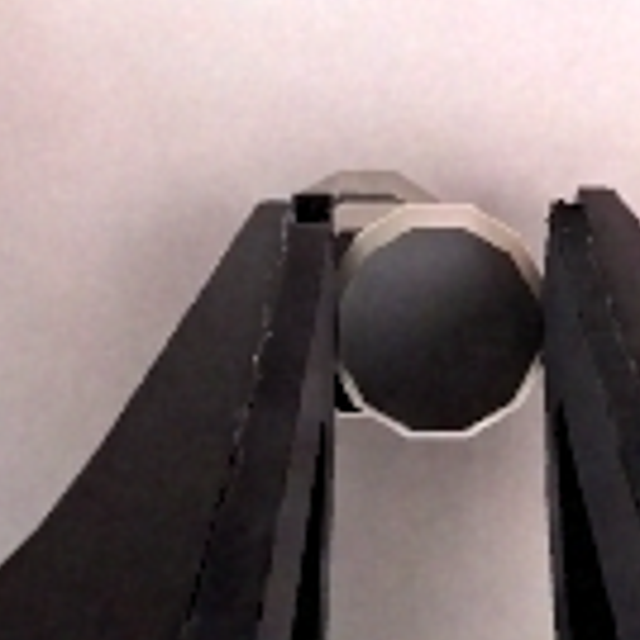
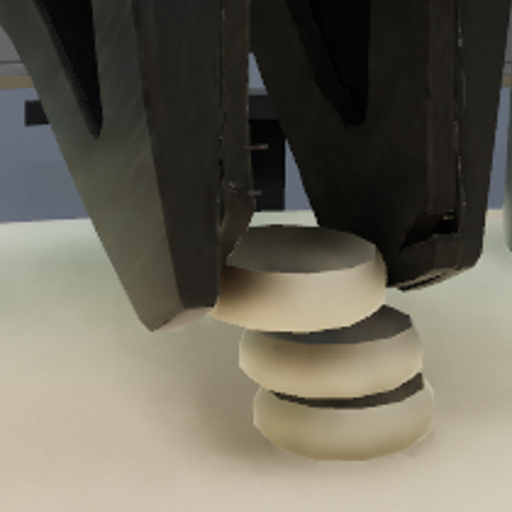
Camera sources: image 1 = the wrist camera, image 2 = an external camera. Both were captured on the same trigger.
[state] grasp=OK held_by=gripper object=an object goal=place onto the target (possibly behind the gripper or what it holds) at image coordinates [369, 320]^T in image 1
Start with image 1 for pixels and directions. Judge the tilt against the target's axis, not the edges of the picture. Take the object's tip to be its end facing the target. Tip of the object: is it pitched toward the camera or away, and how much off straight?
Away, 5.0°
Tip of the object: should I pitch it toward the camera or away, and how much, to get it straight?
Toward, 5.0°
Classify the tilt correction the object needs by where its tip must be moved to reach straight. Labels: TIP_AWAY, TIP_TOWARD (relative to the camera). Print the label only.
TIP_TOWARD
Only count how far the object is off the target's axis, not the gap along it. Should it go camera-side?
No.
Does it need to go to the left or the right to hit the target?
left
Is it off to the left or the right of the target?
right
